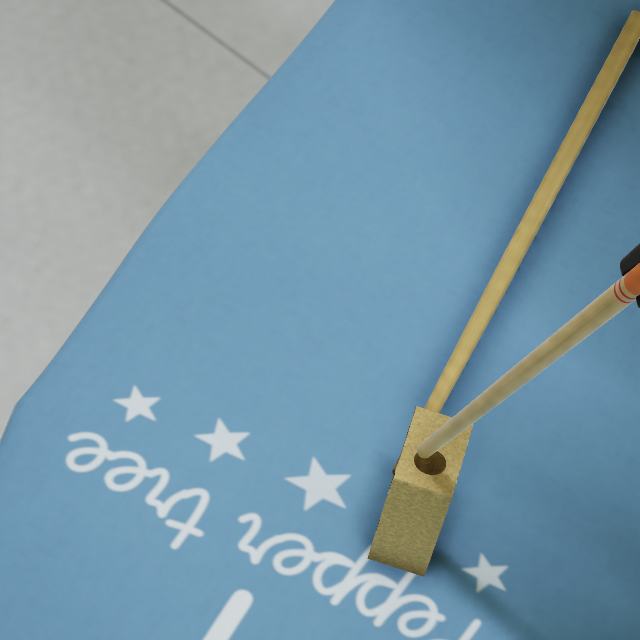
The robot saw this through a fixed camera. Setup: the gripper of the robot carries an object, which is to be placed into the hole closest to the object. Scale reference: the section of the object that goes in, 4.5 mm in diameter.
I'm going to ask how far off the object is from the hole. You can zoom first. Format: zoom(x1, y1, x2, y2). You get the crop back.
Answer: zoom(360, 370, 490, 500)
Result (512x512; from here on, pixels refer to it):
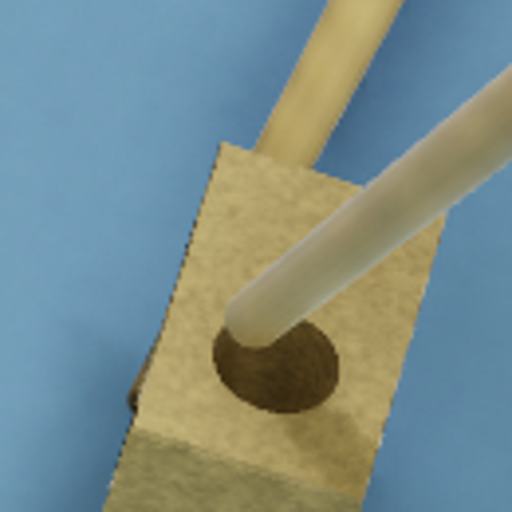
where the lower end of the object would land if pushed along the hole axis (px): (237, 360)
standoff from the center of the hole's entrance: 4.5 mm
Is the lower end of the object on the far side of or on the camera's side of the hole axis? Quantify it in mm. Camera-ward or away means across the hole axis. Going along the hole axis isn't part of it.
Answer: camera's side, 1.0 mm
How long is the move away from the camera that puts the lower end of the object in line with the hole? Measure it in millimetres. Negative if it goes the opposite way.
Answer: +1.0
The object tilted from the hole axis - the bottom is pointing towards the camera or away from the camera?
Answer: away
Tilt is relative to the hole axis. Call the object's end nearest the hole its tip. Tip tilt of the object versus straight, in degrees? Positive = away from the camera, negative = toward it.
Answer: +19°
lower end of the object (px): (250, 321)
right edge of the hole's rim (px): (338, 382)
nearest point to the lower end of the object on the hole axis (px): (289, 322)
